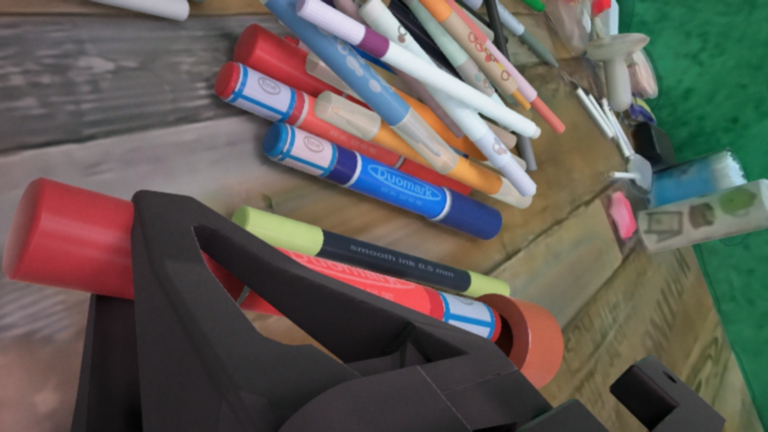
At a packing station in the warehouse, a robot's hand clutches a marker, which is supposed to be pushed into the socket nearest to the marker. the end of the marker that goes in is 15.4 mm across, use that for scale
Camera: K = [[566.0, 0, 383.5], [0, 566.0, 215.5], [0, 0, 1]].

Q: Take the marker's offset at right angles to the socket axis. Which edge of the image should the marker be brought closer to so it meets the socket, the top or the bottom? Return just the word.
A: bottom
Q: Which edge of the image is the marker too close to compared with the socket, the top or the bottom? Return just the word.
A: top
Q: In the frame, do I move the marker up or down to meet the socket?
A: down
